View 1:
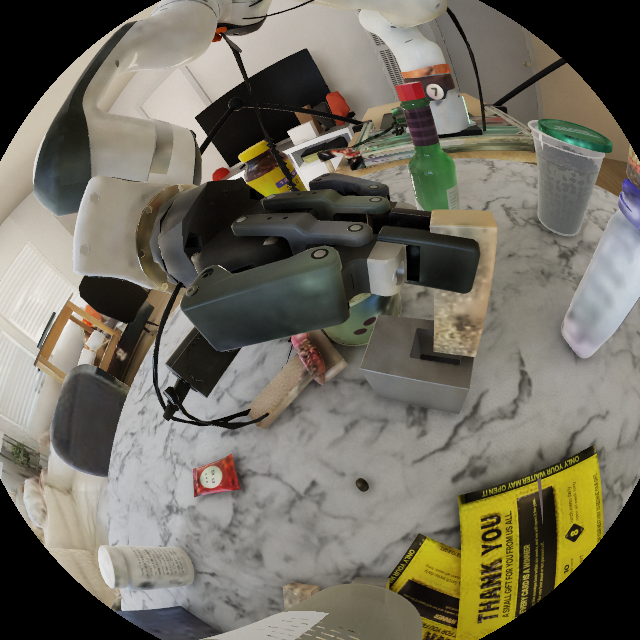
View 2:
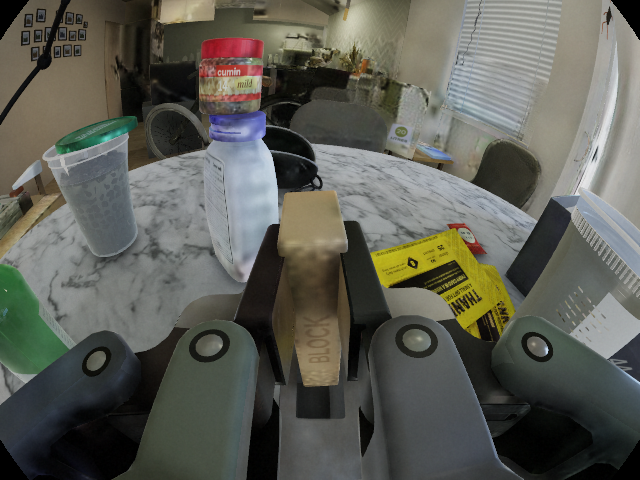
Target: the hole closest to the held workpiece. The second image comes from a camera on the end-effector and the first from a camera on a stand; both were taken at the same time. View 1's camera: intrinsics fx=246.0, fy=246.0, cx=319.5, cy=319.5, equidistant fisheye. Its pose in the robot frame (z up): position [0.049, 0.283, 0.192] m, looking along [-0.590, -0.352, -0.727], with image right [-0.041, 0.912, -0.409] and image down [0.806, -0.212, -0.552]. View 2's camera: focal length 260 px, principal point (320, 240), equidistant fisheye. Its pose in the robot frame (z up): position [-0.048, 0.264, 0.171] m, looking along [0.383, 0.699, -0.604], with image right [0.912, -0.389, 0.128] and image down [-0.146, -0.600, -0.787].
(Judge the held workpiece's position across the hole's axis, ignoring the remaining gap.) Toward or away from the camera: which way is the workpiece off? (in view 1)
Toward the camera
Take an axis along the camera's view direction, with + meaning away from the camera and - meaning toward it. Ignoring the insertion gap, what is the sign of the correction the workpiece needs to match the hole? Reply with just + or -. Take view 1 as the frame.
+
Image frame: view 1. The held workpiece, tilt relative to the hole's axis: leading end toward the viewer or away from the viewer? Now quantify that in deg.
9° toward
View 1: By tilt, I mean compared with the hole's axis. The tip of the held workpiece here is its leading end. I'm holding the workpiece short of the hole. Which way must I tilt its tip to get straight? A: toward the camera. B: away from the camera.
B
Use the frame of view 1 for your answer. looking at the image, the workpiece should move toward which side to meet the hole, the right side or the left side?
the left side
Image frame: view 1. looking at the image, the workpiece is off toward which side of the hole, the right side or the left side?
the right side
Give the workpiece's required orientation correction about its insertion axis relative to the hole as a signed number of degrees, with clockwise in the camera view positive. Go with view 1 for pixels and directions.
2°
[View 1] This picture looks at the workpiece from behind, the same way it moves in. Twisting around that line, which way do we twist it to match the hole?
Clockwise.
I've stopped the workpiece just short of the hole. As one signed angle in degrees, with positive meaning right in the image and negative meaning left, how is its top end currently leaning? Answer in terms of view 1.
2°
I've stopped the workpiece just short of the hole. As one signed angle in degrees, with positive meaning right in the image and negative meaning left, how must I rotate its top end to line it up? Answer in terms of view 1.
-2°
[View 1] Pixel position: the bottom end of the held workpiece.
(455, 344)
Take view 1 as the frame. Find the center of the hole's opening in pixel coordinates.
(437, 345)
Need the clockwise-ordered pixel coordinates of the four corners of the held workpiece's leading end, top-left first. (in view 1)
(436, 332), (476, 336), (475, 357), (433, 352)
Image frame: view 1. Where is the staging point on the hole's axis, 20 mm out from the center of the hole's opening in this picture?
(436, 327)
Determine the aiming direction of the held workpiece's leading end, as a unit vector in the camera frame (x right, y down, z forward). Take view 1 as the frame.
[0.33, 0.67, 0.67]
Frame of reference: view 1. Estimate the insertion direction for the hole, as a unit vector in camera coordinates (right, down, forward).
[0.41, 0.55, 0.73]
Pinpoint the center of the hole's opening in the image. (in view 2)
(320, 386)
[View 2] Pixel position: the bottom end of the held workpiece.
(319, 361)
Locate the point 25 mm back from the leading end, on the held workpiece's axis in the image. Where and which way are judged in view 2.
(317, 331)
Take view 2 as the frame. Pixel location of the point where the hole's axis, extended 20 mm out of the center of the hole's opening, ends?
(327, 368)
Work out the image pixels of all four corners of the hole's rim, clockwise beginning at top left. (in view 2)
(297, 355), (341, 357), (345, 418), (295, 418)
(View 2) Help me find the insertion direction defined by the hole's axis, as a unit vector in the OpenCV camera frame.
[-0.13, 0.79, 0.60]
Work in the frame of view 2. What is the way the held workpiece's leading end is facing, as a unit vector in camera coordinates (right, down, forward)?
[0.03, 0.81, 0.59]
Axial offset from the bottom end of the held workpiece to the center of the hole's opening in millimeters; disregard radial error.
3.5 mm
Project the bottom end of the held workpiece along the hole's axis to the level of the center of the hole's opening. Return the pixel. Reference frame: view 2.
(318, 365)
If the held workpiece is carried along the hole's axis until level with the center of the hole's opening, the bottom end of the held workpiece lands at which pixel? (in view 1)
(455, 347)
